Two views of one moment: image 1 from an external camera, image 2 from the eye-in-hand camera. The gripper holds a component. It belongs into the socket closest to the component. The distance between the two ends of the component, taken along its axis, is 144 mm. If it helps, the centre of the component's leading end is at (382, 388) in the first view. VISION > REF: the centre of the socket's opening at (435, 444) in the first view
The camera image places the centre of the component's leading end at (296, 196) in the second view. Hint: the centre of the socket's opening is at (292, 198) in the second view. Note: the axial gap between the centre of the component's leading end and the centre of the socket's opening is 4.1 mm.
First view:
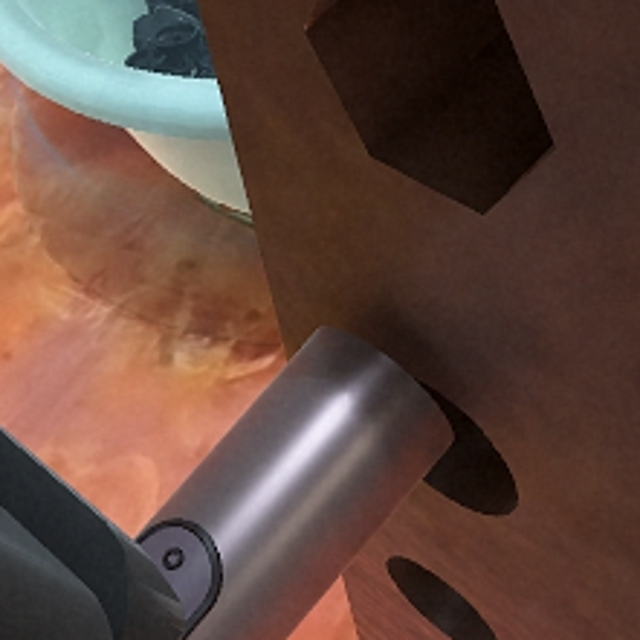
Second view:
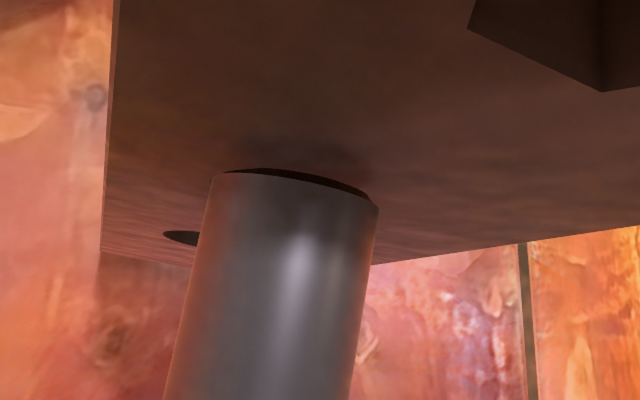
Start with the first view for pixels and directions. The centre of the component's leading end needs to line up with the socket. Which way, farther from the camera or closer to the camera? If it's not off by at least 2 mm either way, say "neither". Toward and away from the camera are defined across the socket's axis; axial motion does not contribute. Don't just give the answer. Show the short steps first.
The first view: leading end at (382, 388), socket at (435, 444)
The second view: leading end at (296, 196), socket at (292, 198)
Let g be the gap along the axis, d the offset away from the first view's camera, and s the offset to the right in the first view
s ≈ -10.3 mm
In the first view it looks -0.8 mm out along the axis: 0.92 g + 0.38 d + 0.01 s = -0.8
In the second view it looks 0.4 mm across the axis (right is positive): -0.67 d + 0.74 s = 0.4
Solving: g = 4.2 mm, d = -12.0 mm
Answer: farther
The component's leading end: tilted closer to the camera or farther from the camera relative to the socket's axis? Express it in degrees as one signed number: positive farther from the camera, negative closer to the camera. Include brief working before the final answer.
If it were straight, the component would be seen about 67° from end-on
It's seen about 73° from end-on
Its rear end leans 73 - 67 = 6° farther from the camera, so its leading end points closer to the camera
Answer: -6
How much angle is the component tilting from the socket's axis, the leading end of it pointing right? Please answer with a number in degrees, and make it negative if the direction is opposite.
-3
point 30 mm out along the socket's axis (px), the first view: (291, 599)
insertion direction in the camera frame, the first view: [0.68, -0.70, 0.22]
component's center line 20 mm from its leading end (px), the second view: (266, 348)
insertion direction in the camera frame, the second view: [0.13, -0.95, 0.28]
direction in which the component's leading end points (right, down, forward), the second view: [0.18, -0.97, 0.17]
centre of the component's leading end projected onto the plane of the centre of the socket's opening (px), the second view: (300, 168)
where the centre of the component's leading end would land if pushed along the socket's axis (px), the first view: (403, 366)
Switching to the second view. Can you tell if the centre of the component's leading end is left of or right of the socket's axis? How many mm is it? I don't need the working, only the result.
right, 0.5 mm
